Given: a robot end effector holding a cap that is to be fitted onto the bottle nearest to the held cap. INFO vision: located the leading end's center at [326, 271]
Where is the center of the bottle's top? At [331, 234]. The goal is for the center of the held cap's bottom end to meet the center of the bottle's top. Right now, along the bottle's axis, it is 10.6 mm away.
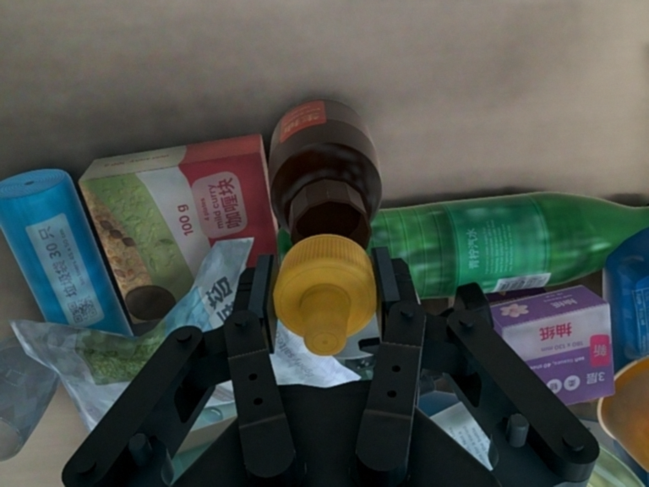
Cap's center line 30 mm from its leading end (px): [327, 318]
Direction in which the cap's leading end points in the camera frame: [-0.02, -0.53, 0.85]
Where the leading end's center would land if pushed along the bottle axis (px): [324, 258]
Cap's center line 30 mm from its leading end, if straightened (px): [334, 317]
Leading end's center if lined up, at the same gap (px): [334, 247]
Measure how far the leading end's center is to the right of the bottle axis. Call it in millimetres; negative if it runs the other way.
-5
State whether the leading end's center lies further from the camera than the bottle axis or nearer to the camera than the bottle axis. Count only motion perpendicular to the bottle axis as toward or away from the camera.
Further
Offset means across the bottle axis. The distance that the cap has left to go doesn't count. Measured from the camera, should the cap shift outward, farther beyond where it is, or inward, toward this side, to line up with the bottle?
Inward
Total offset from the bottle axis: 12 mm
